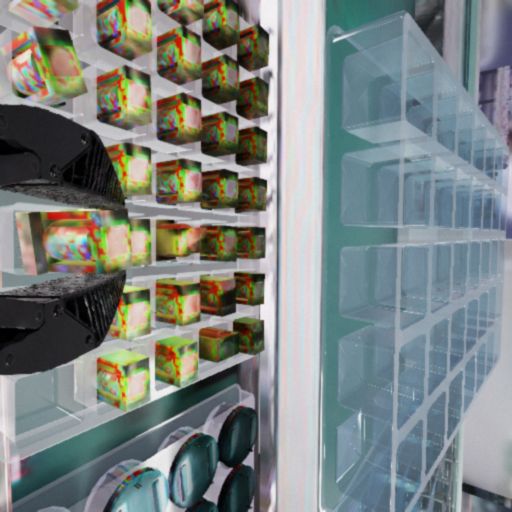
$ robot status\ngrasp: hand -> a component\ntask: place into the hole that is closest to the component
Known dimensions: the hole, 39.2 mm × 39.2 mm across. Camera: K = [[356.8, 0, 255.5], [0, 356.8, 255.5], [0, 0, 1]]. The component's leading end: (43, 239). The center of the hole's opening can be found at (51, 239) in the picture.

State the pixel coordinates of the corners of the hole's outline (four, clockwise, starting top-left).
(12, 201), (84, 208), (84, 272), (13, 276)

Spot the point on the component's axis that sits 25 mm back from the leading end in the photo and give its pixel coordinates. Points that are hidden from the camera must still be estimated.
(77, 239)

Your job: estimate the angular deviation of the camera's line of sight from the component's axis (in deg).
39

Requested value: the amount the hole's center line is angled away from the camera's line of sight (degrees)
26

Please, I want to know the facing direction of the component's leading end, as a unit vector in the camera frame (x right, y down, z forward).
[-0.94, -0.03, 0.34]

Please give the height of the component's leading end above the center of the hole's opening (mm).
5.6

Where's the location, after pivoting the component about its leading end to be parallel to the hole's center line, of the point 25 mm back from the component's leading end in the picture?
(66, 239)

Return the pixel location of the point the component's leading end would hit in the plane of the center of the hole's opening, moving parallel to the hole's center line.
(38, 239)

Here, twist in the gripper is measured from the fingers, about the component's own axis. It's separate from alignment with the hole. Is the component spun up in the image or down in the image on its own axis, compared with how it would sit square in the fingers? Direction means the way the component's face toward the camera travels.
down

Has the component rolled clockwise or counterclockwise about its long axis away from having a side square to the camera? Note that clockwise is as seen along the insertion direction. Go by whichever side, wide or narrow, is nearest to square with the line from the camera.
counterclockwise

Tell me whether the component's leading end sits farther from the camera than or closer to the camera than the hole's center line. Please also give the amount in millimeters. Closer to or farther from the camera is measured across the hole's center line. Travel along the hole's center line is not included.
7.4 mm closer

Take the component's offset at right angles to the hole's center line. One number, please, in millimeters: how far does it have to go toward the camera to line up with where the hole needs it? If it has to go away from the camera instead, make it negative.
-7.4 mm

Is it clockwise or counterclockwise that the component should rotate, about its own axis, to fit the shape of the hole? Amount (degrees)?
9 degrees clockwise

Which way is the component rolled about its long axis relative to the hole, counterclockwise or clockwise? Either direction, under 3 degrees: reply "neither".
counterclockwise

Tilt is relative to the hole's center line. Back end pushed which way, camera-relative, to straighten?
Toward the camera.

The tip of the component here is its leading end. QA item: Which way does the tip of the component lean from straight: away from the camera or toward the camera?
The tip leans 15° toward the camera.
